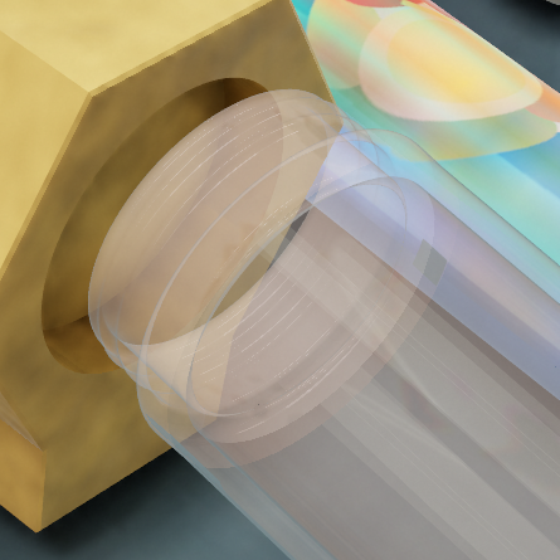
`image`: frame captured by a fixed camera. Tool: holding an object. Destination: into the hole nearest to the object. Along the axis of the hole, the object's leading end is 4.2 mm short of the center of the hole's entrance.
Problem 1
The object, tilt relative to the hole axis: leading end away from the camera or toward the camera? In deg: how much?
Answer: 1° away

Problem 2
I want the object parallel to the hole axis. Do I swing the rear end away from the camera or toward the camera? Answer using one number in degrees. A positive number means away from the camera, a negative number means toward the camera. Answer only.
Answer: 1
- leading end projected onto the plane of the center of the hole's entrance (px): (195, 210)
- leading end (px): (212, 222)
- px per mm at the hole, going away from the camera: 2.8
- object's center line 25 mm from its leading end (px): (306, 306)

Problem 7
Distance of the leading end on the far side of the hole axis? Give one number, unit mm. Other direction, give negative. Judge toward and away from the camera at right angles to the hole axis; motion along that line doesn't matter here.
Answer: 5

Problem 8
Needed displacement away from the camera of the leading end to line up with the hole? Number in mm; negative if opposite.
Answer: -5
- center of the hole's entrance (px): (165, 228)
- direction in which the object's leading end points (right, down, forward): [-0.63, -0.59, 0.51]
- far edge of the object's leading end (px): (275, 268)
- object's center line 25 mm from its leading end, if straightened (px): (316, 296)

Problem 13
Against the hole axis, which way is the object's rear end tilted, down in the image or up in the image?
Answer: down
